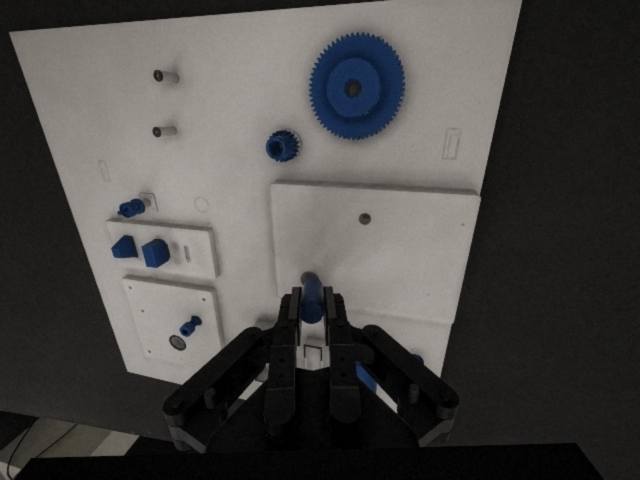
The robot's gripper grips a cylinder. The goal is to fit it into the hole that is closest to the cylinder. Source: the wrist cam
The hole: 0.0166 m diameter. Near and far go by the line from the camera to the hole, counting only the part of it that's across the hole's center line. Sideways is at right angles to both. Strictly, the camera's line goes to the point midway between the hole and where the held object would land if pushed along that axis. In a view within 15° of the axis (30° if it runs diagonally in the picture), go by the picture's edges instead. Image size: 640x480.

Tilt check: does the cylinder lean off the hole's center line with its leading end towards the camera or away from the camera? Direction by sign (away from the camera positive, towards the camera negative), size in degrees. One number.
17.6

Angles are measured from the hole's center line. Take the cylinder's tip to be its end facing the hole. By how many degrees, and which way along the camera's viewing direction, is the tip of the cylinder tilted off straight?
17.6° away from the camera

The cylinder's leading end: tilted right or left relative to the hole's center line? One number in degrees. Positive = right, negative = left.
-7.6

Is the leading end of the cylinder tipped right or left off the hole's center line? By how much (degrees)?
7.6° left

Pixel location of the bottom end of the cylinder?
x=313, y=287

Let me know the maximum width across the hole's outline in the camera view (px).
20

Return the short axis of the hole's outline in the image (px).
16

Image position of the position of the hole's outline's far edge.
x=306, y=287

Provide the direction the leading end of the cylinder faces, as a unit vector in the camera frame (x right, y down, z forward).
[0.00, -0.19, 0.98]

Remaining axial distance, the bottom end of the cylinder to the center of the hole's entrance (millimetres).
9 mm

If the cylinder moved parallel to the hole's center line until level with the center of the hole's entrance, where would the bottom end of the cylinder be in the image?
x=316, y=281

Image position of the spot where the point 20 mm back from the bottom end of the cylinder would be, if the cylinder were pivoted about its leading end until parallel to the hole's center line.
x=306, y=300
